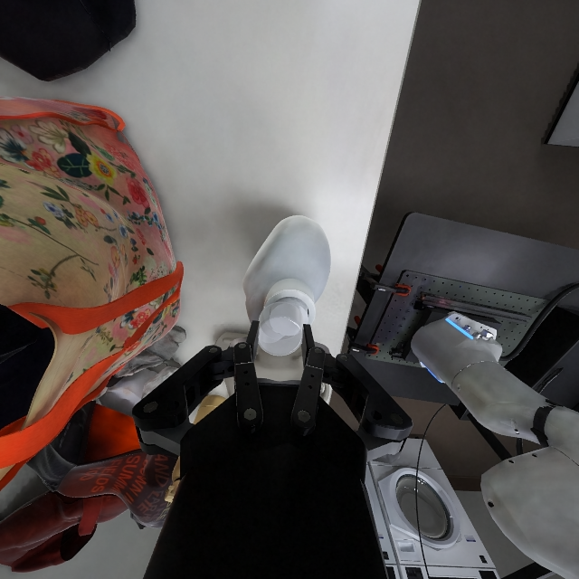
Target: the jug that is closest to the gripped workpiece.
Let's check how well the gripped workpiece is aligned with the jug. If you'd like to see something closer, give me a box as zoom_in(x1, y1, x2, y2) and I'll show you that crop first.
zoom_in(220, 270, 330, 380)
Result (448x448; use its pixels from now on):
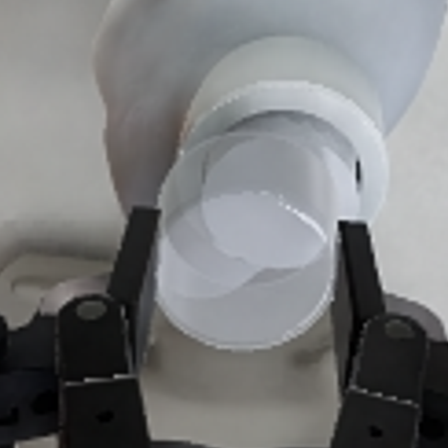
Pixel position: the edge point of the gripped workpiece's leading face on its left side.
[156, 209]
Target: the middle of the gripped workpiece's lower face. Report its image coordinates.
[248, 211]
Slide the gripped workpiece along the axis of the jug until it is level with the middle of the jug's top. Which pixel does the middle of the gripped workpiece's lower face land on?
[249, 204]
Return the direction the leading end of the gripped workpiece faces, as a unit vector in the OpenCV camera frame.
[-0.01, -0.39, 0.92]
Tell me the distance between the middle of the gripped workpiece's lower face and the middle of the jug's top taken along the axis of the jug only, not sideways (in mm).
3.3 mm
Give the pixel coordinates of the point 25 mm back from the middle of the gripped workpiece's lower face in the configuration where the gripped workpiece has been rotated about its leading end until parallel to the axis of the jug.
[244, 275]
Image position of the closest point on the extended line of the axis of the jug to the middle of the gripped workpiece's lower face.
[280, 212]
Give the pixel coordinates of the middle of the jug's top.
[280, 204]
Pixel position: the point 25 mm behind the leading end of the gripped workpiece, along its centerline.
[245, 271]
